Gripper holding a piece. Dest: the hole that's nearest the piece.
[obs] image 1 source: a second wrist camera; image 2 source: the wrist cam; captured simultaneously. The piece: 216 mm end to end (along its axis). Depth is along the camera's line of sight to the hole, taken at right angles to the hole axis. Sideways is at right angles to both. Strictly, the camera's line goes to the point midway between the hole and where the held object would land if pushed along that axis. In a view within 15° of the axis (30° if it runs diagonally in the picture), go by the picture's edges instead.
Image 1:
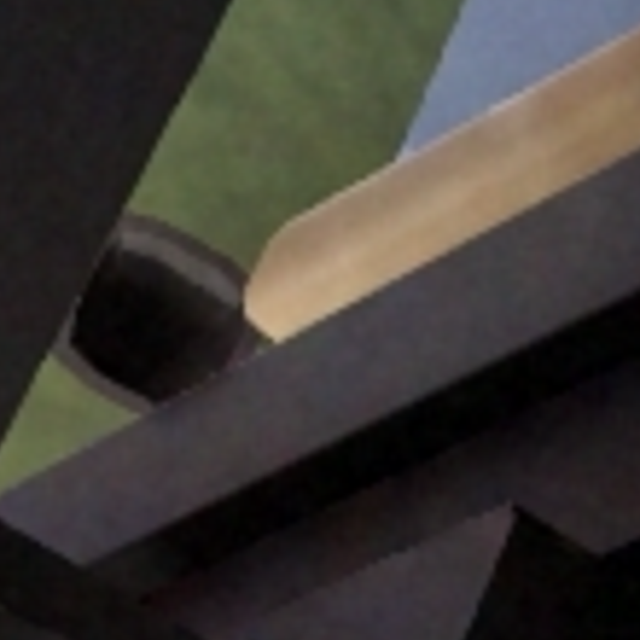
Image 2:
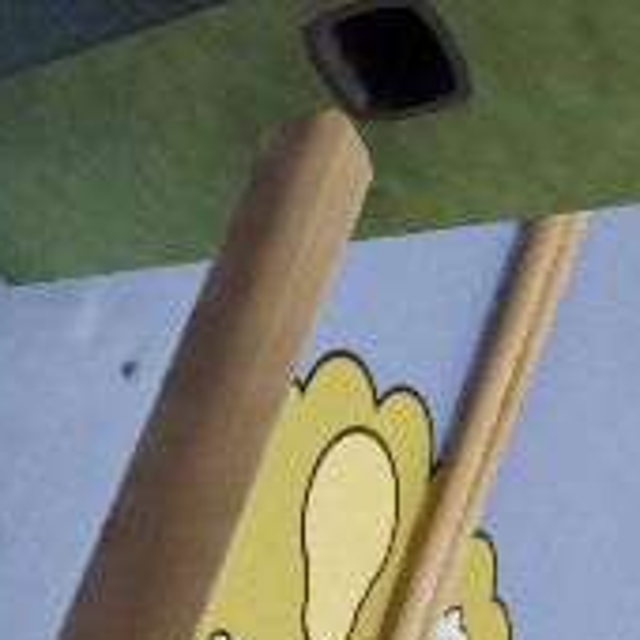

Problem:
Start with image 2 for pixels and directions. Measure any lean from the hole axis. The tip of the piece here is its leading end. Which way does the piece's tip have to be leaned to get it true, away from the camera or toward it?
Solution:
Toward
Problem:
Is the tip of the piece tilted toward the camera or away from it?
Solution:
away
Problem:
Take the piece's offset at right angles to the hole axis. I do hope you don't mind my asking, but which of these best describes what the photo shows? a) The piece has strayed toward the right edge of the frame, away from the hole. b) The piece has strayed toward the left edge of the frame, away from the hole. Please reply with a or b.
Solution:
b
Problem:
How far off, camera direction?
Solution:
3.2 mm too close to the camera.
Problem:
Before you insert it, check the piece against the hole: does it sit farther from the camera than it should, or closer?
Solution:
Closer
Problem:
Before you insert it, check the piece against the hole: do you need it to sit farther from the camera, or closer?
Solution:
Farther
